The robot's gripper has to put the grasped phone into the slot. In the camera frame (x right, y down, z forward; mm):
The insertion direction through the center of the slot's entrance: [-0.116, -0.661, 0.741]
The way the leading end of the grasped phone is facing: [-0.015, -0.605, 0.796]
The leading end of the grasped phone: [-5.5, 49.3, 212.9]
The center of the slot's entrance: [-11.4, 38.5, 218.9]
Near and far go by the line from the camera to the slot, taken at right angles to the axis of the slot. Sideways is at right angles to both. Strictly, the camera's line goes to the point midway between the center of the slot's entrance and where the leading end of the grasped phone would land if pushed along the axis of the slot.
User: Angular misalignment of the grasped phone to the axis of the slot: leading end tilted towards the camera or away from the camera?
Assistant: Away
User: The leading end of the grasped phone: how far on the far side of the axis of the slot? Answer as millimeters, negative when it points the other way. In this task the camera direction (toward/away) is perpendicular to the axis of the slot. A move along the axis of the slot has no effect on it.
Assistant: 4.2
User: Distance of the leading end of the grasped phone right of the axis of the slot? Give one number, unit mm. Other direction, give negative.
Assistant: 4.4
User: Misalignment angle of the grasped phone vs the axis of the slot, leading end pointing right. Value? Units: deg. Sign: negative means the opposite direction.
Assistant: 6
